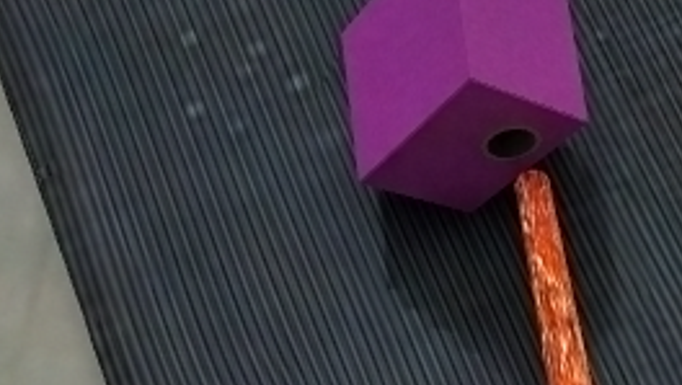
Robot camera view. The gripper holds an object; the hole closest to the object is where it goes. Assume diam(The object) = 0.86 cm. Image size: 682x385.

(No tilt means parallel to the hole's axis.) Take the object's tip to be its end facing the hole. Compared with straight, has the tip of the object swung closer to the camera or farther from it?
farther
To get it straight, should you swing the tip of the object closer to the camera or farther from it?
closer
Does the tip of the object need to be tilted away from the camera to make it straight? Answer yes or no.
no
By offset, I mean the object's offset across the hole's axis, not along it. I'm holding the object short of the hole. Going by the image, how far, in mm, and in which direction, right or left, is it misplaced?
3.5 mm, right
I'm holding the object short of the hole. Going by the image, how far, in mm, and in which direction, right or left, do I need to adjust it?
3.5 mm, left
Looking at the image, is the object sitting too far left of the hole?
No
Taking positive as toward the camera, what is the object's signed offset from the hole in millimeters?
-5.4 mm
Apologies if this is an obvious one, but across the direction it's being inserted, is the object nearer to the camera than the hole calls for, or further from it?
further
